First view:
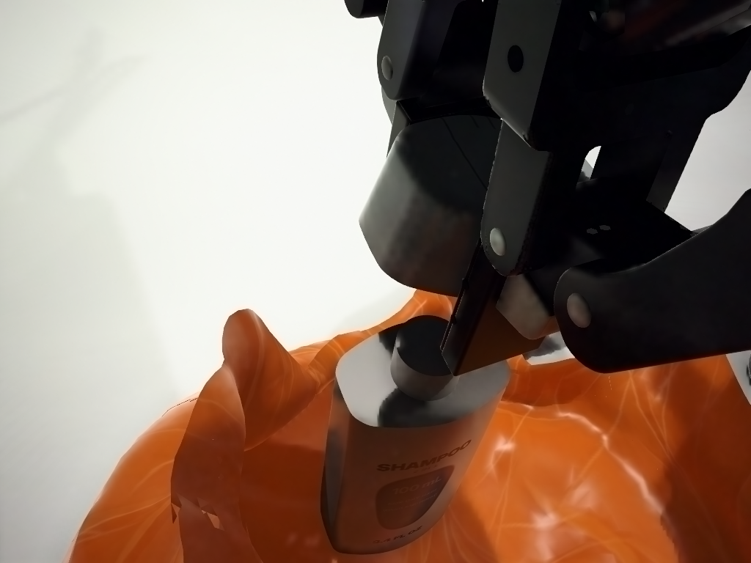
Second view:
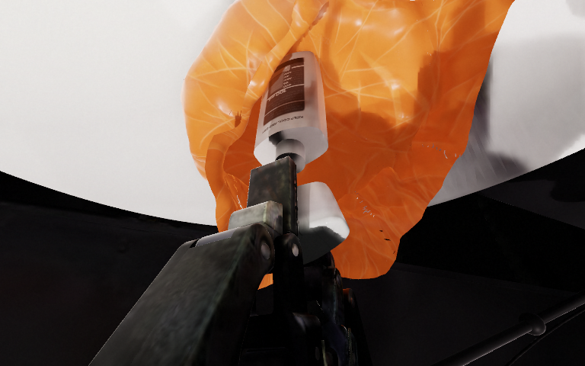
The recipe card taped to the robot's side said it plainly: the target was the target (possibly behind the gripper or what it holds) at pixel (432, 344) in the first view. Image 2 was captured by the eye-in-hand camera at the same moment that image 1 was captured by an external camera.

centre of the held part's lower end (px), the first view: (461, 242)
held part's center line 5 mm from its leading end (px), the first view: (472, 225)
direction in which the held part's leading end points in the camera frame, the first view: [-0.35, 0.64, 0.68]
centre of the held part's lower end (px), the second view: (289, 211)
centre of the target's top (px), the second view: (289, 164)
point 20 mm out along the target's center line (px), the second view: (289, 191)
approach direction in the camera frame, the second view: [0.01, -0.77, 0.63]
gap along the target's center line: 34.0 mm
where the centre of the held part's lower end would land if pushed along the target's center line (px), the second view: (290, 161)
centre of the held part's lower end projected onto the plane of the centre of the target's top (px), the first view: (434, 337)

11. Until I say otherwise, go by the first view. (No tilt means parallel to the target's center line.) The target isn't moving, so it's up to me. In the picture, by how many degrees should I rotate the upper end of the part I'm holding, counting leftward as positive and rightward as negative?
13°

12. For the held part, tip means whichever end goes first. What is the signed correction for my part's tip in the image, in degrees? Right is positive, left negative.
13°

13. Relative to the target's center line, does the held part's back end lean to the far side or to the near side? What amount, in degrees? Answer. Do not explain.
far side, 7°

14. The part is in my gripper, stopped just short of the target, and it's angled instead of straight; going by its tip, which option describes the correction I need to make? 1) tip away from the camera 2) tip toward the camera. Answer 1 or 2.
1

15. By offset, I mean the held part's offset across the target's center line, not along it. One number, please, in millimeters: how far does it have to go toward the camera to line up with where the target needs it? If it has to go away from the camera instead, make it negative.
+2.4 mm

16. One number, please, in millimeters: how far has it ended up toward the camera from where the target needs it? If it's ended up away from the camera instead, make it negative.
-2.4 mm

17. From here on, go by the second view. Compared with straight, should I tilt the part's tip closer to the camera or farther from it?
Closer to the camera.

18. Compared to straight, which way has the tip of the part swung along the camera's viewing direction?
Away from the camera
